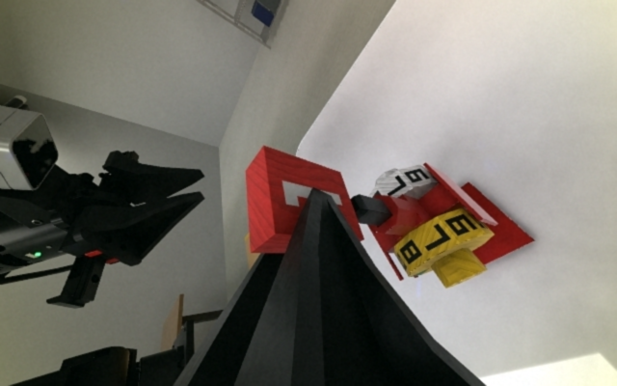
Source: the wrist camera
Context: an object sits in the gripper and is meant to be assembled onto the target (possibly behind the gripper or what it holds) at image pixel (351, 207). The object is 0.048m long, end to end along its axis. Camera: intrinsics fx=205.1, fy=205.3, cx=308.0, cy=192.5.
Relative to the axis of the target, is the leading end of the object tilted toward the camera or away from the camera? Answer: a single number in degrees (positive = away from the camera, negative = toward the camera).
1

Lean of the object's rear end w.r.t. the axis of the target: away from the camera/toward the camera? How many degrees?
1° toward

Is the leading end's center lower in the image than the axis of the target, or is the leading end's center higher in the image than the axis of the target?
lower

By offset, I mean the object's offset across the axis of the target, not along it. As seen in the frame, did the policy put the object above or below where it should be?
Below

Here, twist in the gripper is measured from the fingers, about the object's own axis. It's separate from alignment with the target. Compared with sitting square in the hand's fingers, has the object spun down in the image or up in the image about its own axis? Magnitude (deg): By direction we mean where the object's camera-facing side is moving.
1° down

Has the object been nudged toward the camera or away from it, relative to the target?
Away from it

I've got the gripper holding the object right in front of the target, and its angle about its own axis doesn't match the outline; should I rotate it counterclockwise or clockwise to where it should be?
Rotate it 6° counterclockwise.

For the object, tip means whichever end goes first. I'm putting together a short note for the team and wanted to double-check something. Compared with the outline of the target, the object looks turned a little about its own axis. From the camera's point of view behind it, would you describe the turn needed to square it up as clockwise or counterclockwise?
Counterclockwise
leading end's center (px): x=339, y=210
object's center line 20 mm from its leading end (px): x=310, y=205
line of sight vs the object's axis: 43°
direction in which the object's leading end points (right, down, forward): [0.77, 0.18, 0.61]
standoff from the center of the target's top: 7.2 mm
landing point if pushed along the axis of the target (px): x=347, y=212
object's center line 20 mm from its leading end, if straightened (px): x=310, y=206
